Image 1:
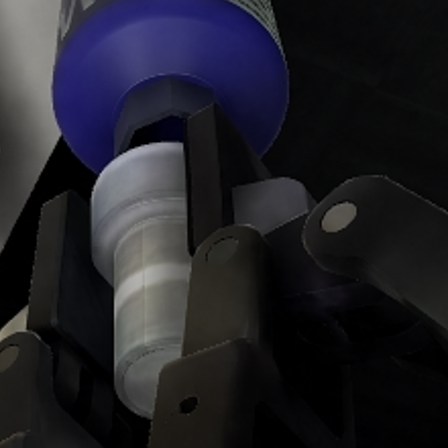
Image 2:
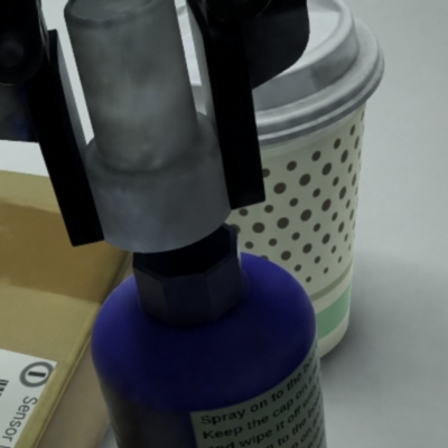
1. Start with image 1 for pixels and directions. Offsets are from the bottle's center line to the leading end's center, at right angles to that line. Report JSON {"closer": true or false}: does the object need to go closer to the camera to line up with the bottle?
{"closer": true}

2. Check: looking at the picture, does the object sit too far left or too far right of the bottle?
Too far left
